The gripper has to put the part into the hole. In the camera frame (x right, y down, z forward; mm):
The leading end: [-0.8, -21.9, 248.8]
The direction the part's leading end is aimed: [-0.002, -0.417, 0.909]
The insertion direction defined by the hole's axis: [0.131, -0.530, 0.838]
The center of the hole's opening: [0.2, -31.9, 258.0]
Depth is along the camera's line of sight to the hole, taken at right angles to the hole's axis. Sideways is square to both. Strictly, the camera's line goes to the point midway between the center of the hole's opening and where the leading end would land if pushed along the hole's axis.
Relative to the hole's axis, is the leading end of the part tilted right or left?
left
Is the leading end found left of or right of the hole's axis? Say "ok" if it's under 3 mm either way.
ok
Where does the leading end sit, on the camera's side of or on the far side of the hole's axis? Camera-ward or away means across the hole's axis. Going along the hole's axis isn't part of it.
far side
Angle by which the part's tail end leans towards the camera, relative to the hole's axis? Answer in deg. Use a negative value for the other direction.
9
